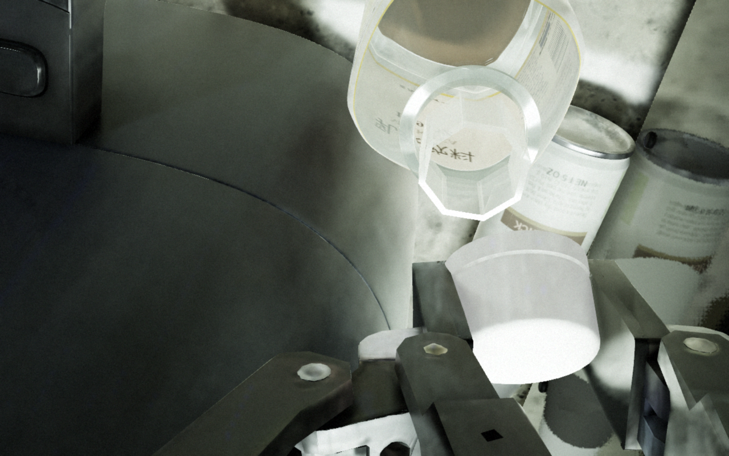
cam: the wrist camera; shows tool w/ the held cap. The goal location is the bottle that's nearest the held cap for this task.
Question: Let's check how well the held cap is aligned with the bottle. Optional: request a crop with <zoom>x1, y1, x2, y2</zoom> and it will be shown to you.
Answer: <zoom>290, 10, 670, 390</zoom>
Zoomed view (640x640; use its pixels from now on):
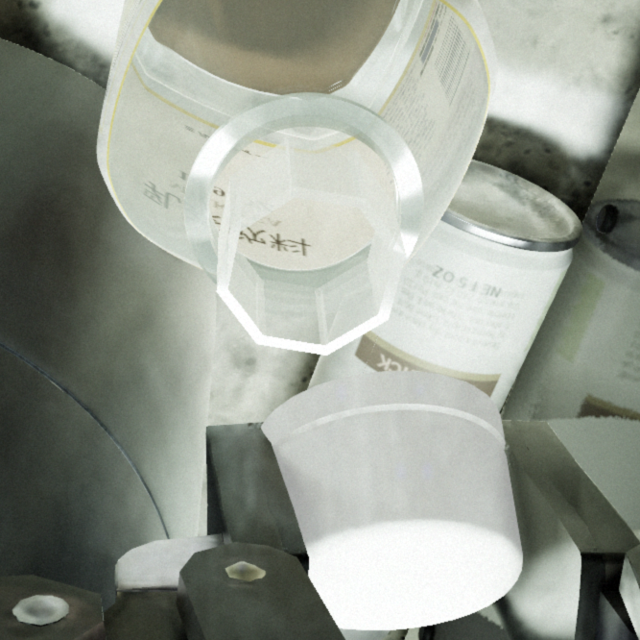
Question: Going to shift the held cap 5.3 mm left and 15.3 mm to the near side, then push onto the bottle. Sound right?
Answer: Not yet. Swing the held cap's rear end 28 deg to the near side, pivoting on its leading end. Then make that move, and push it straight on.
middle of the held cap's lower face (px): (377, 434)
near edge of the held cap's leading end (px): (368, 371)
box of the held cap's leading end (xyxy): [256, 369, 499, 490]
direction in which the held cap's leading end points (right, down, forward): [-0.02, -0.84, 0.54]
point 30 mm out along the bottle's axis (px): (323, 396)
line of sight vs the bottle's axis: 26 deg
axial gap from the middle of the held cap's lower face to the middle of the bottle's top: 15.2 mm
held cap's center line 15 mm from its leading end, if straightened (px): (389, 506)
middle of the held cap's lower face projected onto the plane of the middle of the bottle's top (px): (366, 372)
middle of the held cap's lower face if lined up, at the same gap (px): (316, 331)
